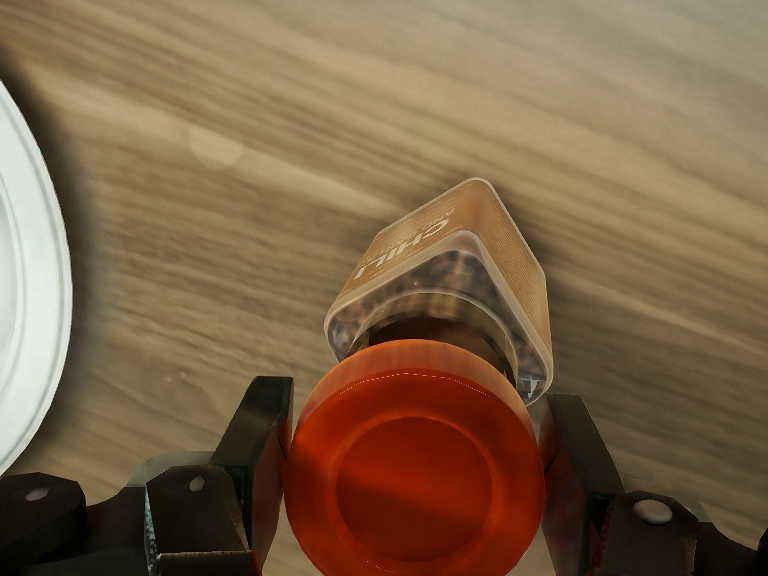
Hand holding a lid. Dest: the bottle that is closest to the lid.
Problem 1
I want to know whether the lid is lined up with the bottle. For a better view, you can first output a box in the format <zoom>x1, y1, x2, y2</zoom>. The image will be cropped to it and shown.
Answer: <zoom>130, 106, 600, 576</zoom>
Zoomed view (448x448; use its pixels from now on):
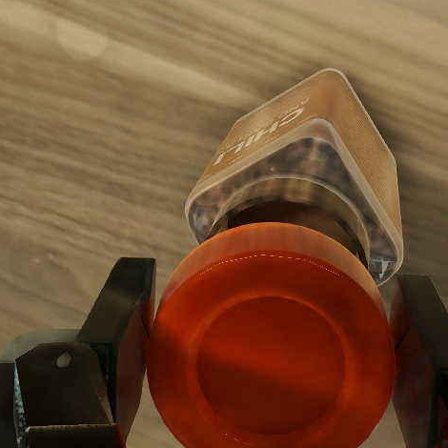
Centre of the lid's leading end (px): (270, 332)
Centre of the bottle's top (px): (282, 275)
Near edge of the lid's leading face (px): (295, 224)
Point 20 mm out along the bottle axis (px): (272, 317)

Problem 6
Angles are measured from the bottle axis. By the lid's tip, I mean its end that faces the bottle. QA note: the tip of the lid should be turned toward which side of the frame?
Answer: Right

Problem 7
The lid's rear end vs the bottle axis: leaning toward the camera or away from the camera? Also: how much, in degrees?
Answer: Toward, 6 deg

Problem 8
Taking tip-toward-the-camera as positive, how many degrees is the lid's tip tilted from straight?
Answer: -6 degrees

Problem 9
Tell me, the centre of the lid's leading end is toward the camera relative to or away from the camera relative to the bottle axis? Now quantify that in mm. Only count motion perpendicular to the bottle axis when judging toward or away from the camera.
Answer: Away, 1.7 mm
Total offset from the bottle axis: 1.8 mm
